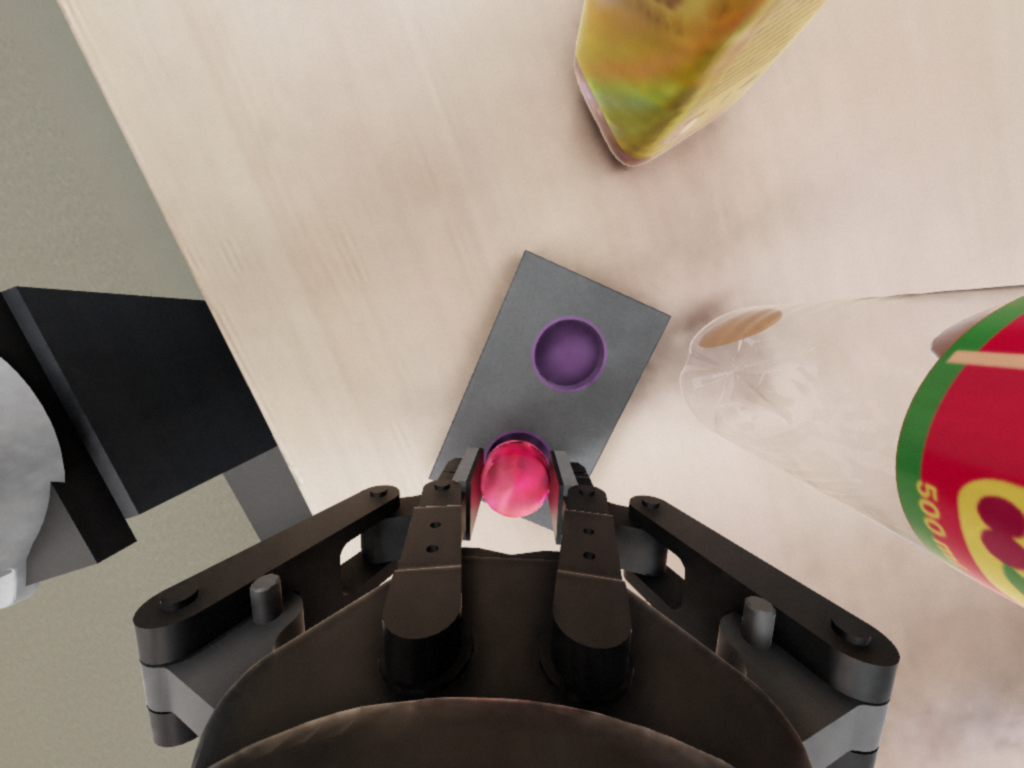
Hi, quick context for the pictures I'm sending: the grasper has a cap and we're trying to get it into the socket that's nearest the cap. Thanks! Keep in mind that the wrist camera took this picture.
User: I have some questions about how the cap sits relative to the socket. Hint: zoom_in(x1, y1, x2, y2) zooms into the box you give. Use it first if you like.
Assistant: zoom_in(420, 370, 570, 520)
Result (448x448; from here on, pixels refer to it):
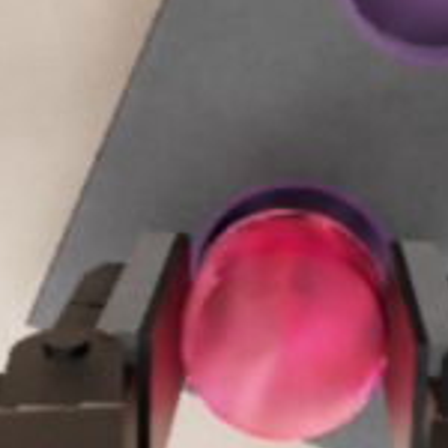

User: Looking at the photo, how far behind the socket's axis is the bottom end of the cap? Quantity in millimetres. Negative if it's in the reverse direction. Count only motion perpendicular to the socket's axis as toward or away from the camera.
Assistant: -2

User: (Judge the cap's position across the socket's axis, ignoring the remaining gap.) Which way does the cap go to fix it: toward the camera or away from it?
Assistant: Away from the camera, 2 mm.

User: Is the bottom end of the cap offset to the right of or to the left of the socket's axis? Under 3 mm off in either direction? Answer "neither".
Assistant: neither

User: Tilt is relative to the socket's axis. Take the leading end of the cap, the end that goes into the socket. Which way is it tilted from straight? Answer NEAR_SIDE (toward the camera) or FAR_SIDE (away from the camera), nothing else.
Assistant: FAR_SIDE

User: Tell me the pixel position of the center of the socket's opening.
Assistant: x=292, y=282

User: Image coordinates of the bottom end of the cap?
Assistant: x=287, y=304

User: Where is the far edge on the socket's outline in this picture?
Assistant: x=289, y=374

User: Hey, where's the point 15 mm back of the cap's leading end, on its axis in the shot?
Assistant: x=284, y=341

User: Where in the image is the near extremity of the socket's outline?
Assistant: x=296, y=186

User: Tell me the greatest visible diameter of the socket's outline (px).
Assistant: 196 px

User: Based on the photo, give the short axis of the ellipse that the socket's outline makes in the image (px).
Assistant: 186 px

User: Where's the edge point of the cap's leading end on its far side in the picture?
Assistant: x=284, y=397

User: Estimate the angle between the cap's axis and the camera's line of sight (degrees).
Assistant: 20°

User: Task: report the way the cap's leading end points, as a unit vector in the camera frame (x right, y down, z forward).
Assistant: [0.04, -0.11, 0.99]

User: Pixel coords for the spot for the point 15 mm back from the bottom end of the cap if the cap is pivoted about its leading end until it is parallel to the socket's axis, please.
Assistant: x=285, y=347

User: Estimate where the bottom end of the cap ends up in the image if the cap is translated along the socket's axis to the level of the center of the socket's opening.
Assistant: x=288, y=270

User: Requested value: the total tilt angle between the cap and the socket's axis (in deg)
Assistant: 4°
